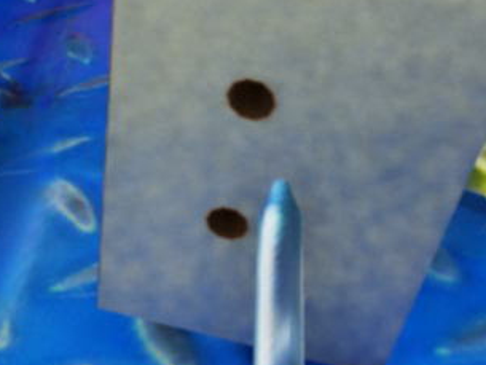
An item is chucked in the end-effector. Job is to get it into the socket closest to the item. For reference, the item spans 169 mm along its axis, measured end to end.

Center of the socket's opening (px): (251, 99)
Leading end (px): (280, 184)
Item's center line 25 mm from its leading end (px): (280, 329)
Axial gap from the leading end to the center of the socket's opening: 18.2 mm
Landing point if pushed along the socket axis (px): (297, 115)
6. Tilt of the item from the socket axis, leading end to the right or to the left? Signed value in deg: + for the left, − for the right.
+10
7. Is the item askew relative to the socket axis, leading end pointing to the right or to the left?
Left
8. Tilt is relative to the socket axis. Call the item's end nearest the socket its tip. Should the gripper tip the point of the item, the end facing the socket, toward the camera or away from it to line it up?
Away from it
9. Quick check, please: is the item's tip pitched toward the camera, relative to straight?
Yes
